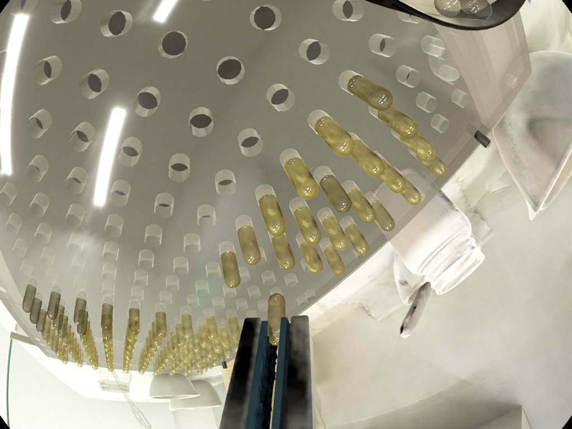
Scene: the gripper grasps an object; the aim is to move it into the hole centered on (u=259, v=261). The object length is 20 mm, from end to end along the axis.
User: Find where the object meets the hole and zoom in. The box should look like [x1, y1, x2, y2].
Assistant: [200, 200, 380, 380]
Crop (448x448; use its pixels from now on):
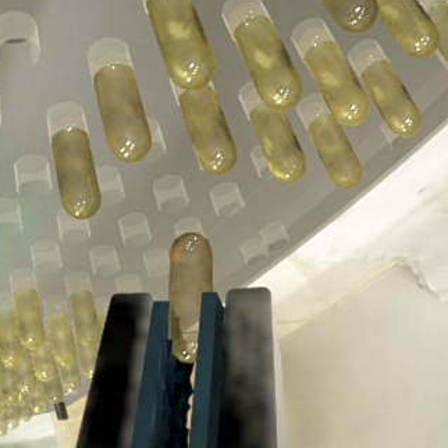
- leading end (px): (191, 234)
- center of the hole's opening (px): (148, 152)
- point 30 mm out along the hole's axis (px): (195, 310)
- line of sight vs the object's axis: 64 deg
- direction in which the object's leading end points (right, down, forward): [-0.02, -0.71, 0.71]
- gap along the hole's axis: 21.0 mm
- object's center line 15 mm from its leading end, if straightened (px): (221, 327)
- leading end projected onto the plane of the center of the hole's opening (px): (156, 123)

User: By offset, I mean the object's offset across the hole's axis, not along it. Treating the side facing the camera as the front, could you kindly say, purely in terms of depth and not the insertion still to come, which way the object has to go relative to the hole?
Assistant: Toward the back

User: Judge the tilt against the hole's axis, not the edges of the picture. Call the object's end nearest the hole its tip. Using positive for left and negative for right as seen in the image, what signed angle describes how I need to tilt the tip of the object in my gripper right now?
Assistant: 16°

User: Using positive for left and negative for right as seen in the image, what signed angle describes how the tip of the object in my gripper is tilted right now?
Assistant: -16°
